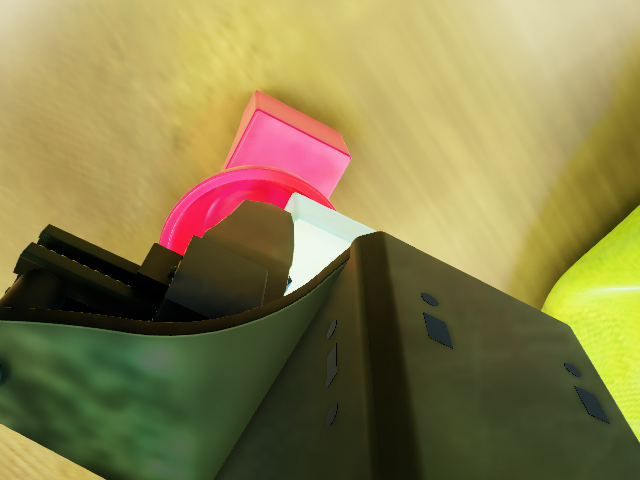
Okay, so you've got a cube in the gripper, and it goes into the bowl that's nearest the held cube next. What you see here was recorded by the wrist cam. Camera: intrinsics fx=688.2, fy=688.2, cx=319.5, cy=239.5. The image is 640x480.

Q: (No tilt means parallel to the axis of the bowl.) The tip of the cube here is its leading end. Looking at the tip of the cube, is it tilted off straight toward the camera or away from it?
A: Away

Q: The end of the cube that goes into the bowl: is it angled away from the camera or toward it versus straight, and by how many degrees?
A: Away from the camera, 7°

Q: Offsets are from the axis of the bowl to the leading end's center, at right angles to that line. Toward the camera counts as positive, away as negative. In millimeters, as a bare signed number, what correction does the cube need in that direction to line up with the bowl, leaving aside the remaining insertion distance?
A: -4.4

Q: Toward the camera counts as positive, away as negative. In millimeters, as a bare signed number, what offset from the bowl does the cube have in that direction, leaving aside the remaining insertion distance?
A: 4.4

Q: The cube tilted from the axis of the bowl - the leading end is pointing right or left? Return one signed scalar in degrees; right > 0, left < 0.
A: 1

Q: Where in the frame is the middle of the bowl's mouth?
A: [255, 261]

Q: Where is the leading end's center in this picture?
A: [315, 256]

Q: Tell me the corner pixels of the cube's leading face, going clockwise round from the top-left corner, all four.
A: [293, 189], [383, 233], [335, 319], [247, 280]

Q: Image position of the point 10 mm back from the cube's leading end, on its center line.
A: [317, 270]

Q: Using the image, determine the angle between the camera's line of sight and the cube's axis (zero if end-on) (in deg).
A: 18

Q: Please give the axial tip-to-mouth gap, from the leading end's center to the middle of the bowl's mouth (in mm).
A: 10.4

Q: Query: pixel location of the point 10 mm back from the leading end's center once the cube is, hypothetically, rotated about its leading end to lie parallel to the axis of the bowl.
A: [319, 276]

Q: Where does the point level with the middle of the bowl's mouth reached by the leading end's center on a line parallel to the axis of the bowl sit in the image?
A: [311, 239]
